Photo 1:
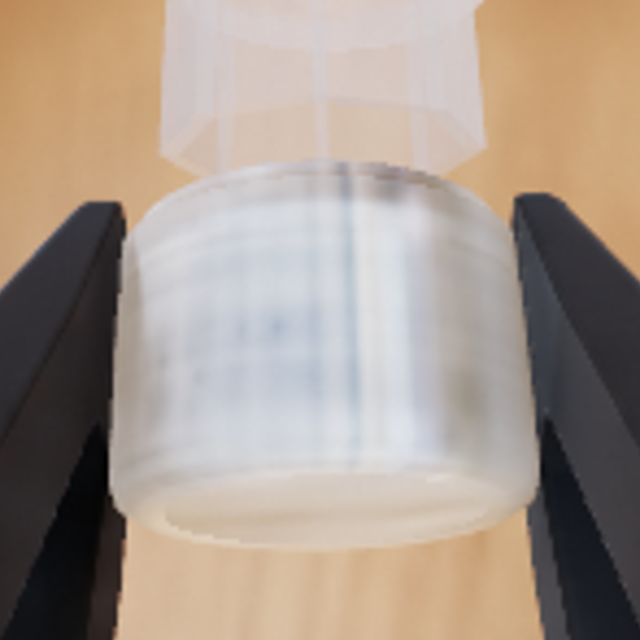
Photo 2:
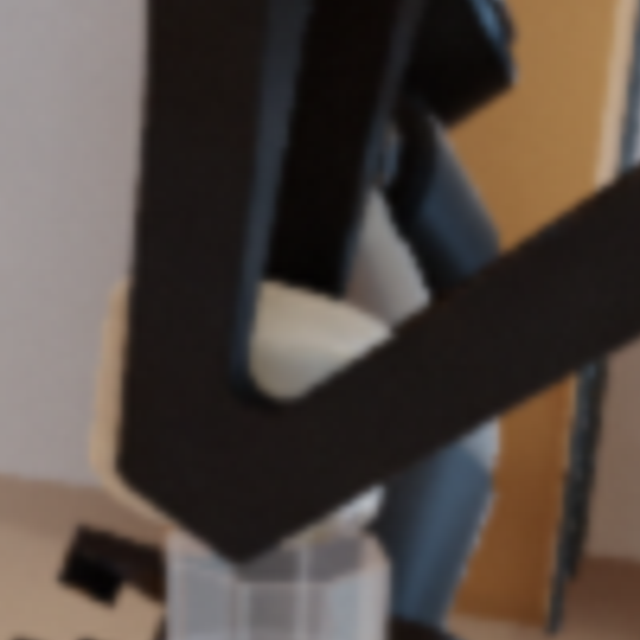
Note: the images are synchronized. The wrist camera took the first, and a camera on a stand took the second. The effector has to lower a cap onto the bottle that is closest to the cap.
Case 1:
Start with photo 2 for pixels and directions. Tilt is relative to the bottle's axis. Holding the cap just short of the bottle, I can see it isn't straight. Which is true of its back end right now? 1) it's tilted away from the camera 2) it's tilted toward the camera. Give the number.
2

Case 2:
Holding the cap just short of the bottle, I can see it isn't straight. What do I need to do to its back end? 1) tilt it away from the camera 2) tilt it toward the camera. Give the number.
1

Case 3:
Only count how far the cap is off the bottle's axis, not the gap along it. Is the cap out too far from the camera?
Yes

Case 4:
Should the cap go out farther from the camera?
No

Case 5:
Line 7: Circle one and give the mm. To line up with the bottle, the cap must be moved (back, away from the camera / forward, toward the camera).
Forward, toward the camera, 1.8 mm

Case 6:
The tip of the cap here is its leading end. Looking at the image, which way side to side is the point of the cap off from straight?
Left

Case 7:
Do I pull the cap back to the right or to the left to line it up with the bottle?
right

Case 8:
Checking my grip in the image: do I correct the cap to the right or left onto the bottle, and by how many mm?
Right, 4.4 mm

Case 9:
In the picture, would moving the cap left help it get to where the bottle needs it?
No
